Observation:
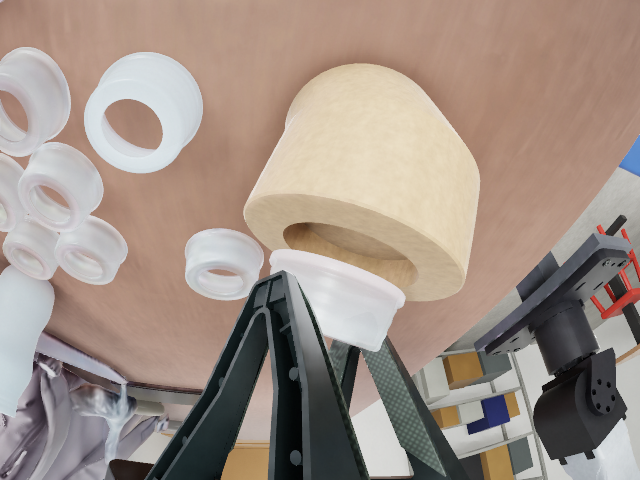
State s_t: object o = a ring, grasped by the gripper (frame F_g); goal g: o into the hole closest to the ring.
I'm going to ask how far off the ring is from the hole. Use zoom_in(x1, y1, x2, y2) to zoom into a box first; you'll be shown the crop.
zoom_in(180, 140, 470, 430)
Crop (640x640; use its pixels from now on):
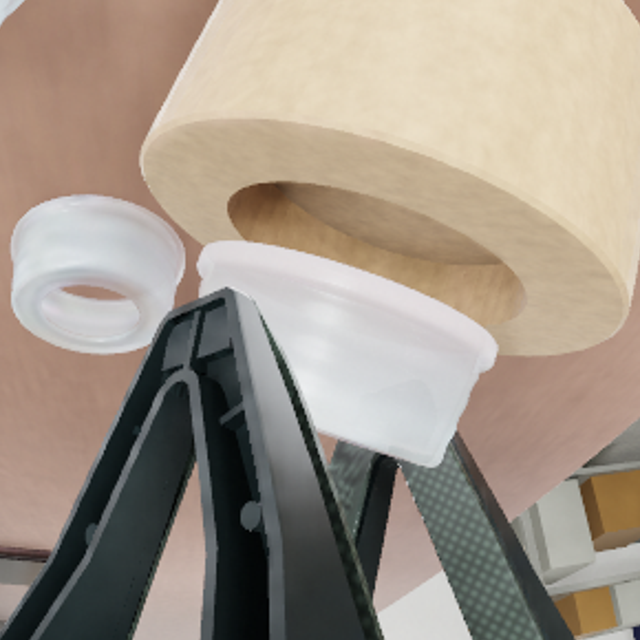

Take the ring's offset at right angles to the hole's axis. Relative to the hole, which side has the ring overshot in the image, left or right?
Left

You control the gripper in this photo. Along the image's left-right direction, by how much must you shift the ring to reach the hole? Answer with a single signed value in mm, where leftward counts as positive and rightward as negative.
-1 mm

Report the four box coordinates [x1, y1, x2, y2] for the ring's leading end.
[203, 239, 498, 356]

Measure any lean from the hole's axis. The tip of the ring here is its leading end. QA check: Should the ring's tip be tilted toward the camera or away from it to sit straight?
The tip should be tilted 4° away from the camera.

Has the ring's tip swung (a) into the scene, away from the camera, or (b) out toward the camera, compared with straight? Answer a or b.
b

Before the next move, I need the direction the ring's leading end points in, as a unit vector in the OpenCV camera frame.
[0.33, -0.90, 0.28]

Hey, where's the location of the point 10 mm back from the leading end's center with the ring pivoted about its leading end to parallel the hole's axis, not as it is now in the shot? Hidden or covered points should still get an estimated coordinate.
(324,369)

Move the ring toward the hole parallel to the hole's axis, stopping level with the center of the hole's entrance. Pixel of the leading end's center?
(363,263)

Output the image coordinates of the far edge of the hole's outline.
(358,303)

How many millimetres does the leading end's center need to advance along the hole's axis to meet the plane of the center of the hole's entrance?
7 mm

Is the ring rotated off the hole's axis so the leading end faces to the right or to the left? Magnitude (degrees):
1° left

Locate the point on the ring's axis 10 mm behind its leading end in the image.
(325,370)

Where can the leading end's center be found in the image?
(348,304)

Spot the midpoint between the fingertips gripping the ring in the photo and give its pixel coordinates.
(310,372)

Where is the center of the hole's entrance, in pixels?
(373,264)

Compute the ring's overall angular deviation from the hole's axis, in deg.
4
